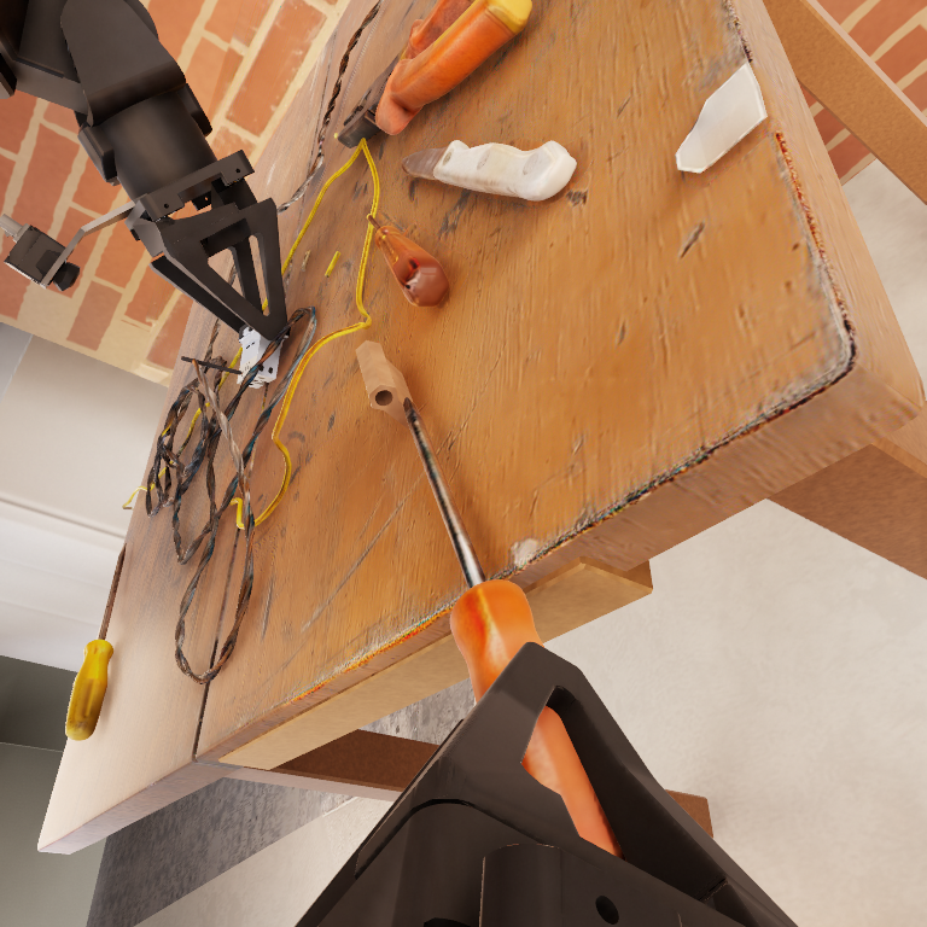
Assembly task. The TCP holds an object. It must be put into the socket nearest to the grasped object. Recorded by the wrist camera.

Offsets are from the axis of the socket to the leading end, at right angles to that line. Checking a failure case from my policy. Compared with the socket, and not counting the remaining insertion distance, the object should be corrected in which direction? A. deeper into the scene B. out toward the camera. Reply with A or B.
B
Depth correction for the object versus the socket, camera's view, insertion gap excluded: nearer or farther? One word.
nearer
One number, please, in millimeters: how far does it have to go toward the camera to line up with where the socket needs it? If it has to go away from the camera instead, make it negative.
+2.8 mm
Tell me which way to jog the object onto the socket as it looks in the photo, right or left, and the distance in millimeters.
Left, 7.7 millimeters
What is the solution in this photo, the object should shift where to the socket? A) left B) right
A
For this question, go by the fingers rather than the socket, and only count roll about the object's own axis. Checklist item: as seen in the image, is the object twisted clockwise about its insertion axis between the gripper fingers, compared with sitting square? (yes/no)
Yes
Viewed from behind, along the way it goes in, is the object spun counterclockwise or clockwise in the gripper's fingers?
clockwise
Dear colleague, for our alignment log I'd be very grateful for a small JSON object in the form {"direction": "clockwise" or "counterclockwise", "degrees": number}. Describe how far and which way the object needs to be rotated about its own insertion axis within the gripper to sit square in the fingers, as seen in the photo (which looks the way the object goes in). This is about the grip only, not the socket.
{"direction": "counterclockwise", "degrees": 16}
